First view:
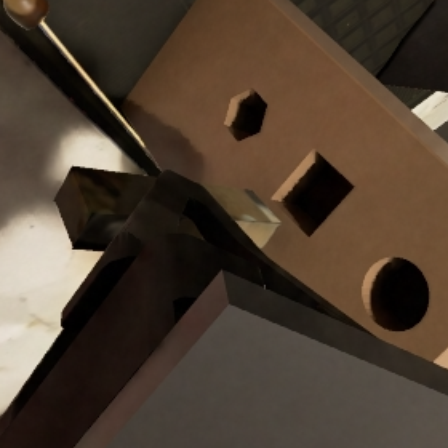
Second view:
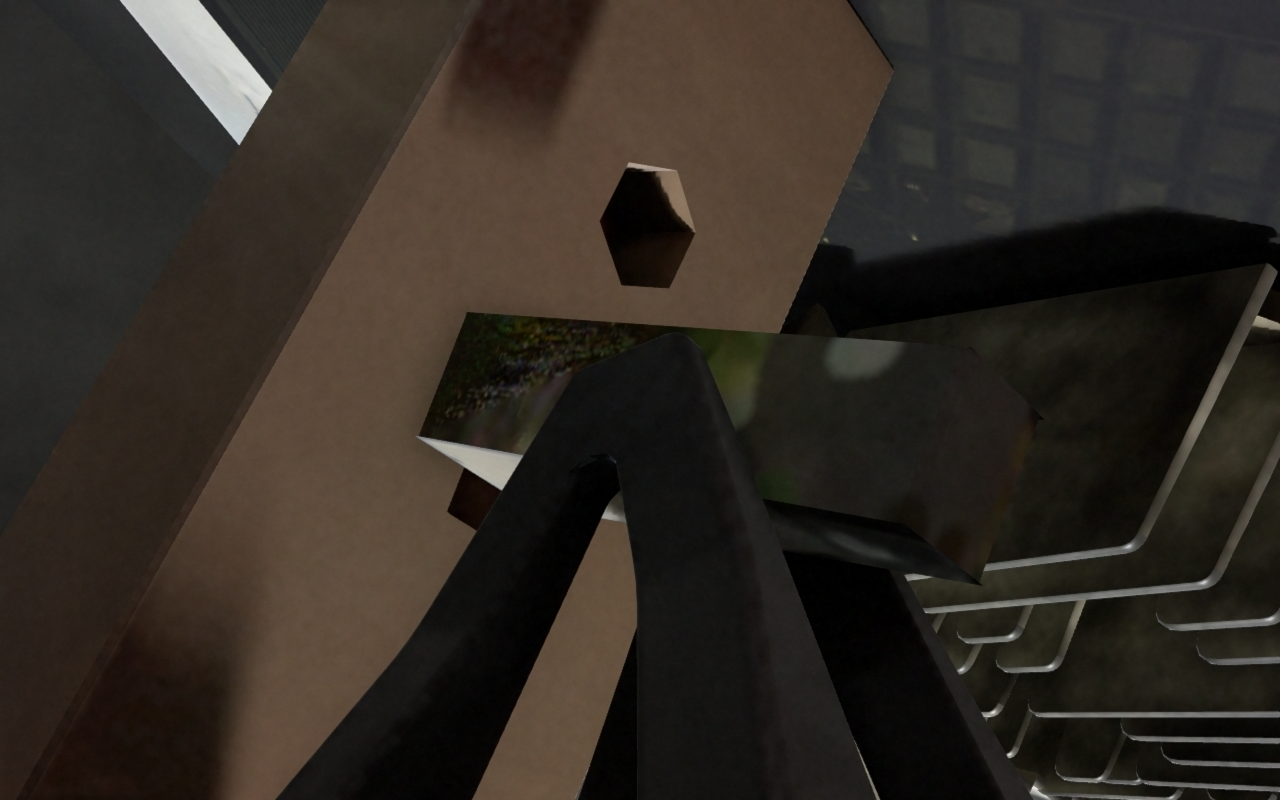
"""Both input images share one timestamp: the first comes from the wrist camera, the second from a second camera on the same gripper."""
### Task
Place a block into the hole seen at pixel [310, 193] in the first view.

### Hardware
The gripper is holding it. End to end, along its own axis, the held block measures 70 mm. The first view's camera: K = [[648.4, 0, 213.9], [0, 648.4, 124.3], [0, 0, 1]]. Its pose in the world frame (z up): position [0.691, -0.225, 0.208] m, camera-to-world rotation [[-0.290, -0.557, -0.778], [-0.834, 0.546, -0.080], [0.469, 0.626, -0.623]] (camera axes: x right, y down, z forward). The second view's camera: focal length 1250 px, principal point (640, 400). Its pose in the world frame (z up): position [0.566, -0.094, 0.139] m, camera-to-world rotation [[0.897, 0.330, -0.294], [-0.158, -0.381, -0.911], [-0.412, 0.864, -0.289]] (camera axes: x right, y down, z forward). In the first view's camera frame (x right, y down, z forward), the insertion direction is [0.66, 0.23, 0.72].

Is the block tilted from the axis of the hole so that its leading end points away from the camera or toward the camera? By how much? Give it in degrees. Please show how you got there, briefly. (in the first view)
Leading end at (252, 227)
50 mm back along its center line: (130, 214)
If it were straight, that would be at (138, 206)
The difference has a component of 6.5 px away from the camera
At about 2.44 px/mm, that's 6.5 / 2.44 = 2.7 mm
Its back end leans asin(2.7 / 50) = 3° that way, so its leading end points toward the camera
Final answer: 3° toward
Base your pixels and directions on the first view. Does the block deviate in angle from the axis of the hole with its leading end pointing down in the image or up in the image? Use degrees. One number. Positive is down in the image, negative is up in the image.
-3
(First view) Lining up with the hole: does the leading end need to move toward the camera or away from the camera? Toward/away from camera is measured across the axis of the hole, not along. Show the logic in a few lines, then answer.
The first view: leading end at (252, 227), hole at (310, 193)
The second view: leading end at (492, 410), hole at (528, 476)
Let g be the gap along the axis, d the offset away from the first view's camera, and s the offset downward in the first view
s ≈ 15.1 mm
In the first view it looks 15.3 mm out along the axis: 0.56 g + 0.83 d - 0.05 s = 15.3
In the second view it looks -6.3 mm out along the axis: 0.66 g - 0.22 d - 0.71 s = -6.3
Solving: g = 10.7 mm, d = 12.1 mm
Final answer: toward
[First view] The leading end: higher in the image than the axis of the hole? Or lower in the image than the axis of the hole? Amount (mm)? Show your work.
Leading end at (252, 227), hole at (310, 193)
Gap along the axis ≈ 10.9 mm
Pushed straight in, it lands at (272, 231)
Its miss has a component of 45.6 px down in the image
Scale that way ≈ 3.02 px/mm
Offset = 45.6 / 3.02 = 15.1 mm
Final answer: 15.1 mm lower
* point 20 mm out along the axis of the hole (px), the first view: (274, 183)
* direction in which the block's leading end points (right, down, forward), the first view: [0.70, 0.18, 0.69]
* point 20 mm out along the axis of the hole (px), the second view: (628, 499)
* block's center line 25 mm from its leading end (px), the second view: (625, 424)
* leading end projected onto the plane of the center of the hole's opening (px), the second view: (440, 400)
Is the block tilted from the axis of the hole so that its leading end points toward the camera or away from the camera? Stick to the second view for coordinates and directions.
away
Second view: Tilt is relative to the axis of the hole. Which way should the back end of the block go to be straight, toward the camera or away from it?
Away from the camera, by 4°.
